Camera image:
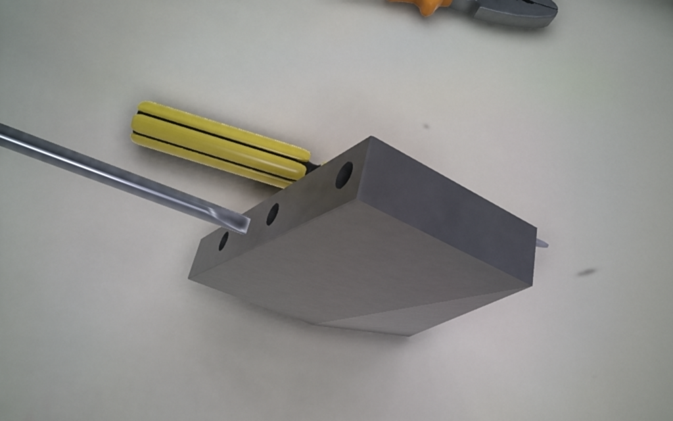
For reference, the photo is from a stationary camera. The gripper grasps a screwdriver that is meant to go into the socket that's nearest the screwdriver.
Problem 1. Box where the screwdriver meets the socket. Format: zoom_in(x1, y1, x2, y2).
zoom_in(130, 130, 290, 290)
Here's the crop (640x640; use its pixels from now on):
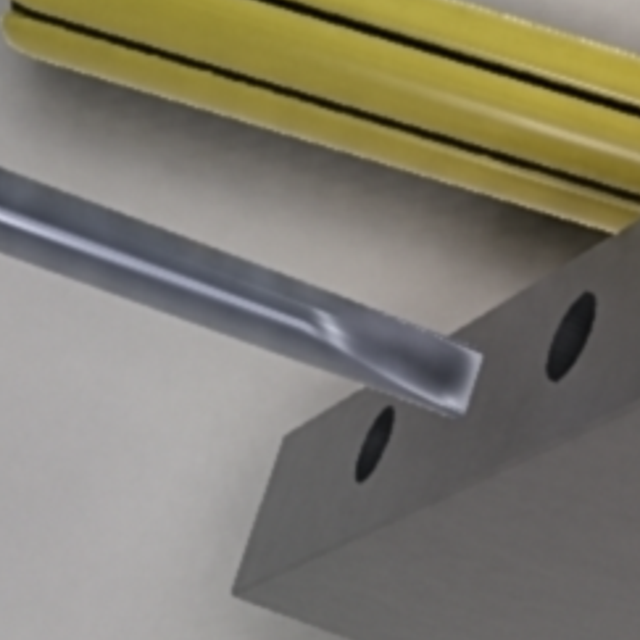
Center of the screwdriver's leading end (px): x=472, y=385
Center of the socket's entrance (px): x=571, y=336
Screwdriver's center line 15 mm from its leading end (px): x=254, y=304
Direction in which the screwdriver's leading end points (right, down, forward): [0.88, 0.35, 0.32]
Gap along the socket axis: 4.9 mm
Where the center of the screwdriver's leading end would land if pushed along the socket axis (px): x=536, y=412
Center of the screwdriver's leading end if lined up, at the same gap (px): x=506, y=308
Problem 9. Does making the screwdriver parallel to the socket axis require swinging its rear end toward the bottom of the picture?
No
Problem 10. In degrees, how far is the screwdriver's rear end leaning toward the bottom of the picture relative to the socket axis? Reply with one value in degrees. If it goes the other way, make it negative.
3.0
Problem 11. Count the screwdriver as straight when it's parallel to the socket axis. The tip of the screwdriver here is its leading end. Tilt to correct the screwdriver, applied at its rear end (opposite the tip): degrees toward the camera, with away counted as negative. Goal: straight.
6.1°
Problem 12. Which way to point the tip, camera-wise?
Away from the camera.
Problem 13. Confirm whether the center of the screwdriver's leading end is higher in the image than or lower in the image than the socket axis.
Lower
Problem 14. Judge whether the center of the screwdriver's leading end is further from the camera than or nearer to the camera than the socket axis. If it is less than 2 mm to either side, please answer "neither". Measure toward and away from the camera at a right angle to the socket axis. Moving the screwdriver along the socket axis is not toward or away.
neither
